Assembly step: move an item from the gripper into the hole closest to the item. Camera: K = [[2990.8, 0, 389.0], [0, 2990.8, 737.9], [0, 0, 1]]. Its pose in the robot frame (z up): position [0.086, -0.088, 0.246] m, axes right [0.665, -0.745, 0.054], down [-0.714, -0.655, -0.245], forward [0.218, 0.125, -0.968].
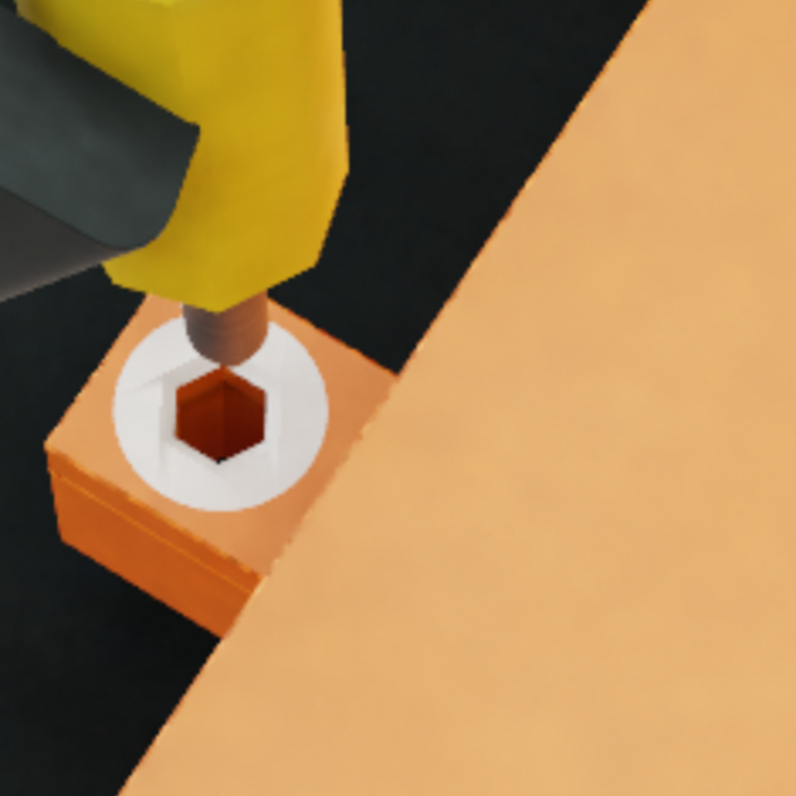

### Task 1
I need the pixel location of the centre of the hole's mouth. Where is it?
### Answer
(220, 409)
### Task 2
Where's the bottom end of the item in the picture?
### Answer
(231, 351)
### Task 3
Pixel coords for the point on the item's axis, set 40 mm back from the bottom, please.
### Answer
(182, 23)
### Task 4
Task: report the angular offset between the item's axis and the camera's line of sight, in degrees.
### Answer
23 degrees
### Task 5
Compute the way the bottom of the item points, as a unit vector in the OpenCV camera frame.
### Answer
[0.01, 0.27, 0.96]
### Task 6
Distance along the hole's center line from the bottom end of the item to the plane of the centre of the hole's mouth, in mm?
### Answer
27.7 mm
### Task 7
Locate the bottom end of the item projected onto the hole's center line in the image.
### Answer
(219, 249)
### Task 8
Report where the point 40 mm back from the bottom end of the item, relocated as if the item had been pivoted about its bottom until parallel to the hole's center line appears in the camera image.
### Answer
(233, 40)
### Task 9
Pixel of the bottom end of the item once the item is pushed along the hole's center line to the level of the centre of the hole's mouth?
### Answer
(230, 498)
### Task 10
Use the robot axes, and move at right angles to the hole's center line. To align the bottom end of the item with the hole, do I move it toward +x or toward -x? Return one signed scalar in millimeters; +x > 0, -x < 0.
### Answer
4.4
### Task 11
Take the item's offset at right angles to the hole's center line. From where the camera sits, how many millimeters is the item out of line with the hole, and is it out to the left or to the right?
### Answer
0.7 mm, to the right
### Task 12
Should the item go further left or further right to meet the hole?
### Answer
left
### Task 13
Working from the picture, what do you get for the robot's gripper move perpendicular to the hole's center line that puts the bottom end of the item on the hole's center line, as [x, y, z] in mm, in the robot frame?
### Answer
[4.4, 5.0, 0.0]
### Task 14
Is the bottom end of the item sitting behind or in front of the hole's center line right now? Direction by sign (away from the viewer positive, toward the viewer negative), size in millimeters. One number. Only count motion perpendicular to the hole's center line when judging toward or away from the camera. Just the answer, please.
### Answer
-6.6
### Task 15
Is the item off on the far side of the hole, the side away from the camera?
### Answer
No
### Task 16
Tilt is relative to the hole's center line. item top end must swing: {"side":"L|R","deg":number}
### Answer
{"side":"R","deg":3}
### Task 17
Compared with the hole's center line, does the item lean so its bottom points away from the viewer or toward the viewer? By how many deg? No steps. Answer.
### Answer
Toward, 1 degree
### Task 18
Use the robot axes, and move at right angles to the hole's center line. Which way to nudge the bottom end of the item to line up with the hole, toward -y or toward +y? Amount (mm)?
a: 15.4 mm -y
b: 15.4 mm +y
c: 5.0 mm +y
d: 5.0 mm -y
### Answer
c
